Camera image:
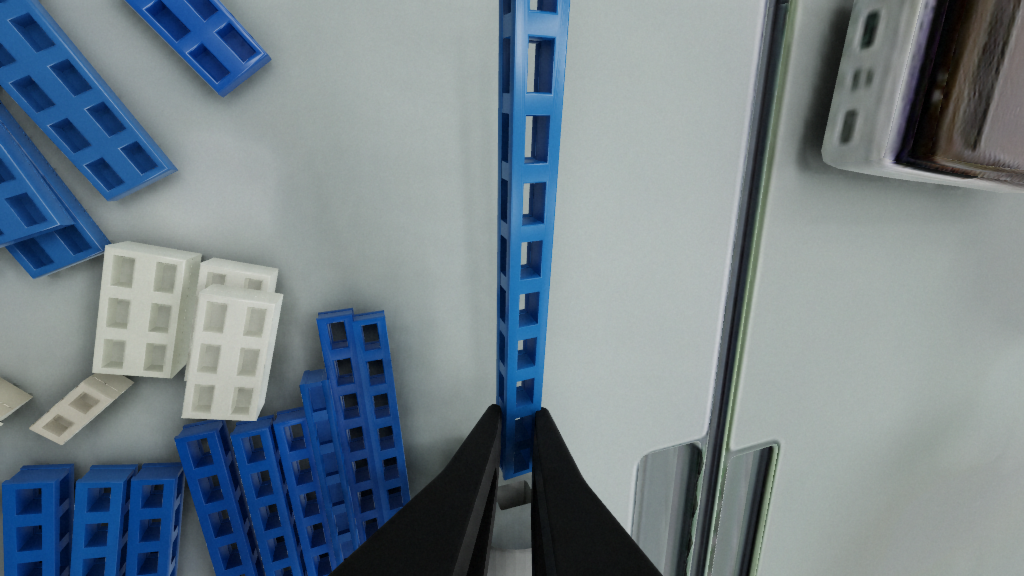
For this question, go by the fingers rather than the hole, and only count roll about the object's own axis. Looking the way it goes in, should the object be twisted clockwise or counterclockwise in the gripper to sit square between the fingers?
It should be twisted clockwise in the gripper.
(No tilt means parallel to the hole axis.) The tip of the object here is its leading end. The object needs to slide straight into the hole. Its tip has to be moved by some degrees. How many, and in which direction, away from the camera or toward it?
13 degrees, toward the camera.
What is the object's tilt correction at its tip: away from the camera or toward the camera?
The tip needs 13° toward the camera.
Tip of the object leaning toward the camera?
No
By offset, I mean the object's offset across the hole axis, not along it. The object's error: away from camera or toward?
Toward the camera.
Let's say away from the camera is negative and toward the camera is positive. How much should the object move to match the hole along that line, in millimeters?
-3.0 mm
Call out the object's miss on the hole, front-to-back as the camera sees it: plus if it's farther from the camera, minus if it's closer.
-3.0 mm
